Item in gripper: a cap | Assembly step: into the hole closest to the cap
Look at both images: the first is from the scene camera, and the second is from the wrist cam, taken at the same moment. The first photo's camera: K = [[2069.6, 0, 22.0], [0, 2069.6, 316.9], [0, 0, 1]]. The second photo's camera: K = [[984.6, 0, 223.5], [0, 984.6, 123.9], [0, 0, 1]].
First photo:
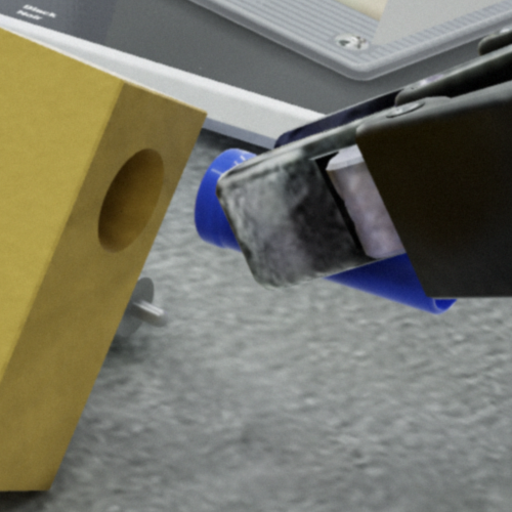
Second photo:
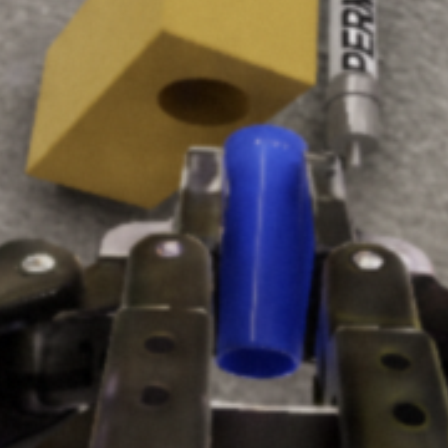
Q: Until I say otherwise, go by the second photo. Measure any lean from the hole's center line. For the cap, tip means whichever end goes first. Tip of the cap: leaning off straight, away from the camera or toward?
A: Away

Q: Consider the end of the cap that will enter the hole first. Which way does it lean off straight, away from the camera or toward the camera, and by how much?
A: Away from the camera, 6.3°

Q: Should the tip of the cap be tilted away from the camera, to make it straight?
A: No

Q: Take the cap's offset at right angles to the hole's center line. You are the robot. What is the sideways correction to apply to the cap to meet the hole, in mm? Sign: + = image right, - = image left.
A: -13.0 mm
